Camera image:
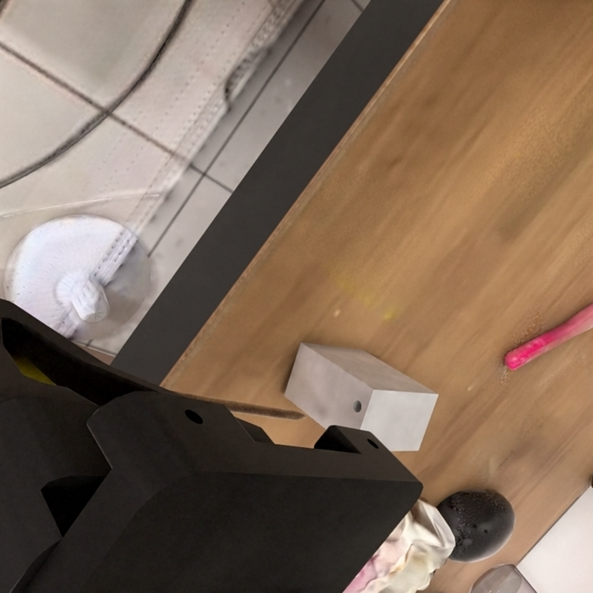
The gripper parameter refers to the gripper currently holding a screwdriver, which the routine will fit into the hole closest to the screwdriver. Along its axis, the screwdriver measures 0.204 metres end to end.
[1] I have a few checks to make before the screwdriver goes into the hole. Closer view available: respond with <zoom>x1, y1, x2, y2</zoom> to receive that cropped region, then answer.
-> <zoom>240, 310, 390, 460</zoom>
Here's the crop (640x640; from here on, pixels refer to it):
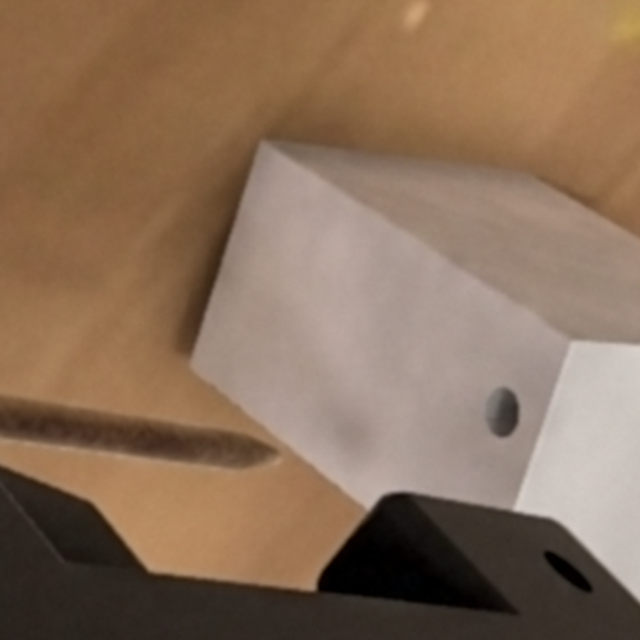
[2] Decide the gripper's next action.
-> Swing the screwdriver's back end 4 deg down in the image and 20 deg farther from the camera, pivoting on its leading end. Move the screwdriver 6 mm up in the image and 9 mm closer to the camera. Then slide it straight in.
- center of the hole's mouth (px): (502, 412)
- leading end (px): (276, 456)
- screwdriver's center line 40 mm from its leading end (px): (55, 421)
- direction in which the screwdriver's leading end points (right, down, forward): [0.52, 0.24, 0.82]
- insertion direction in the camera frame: [0.78, 0.14, 0.61]
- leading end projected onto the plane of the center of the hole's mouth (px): (443, 461)
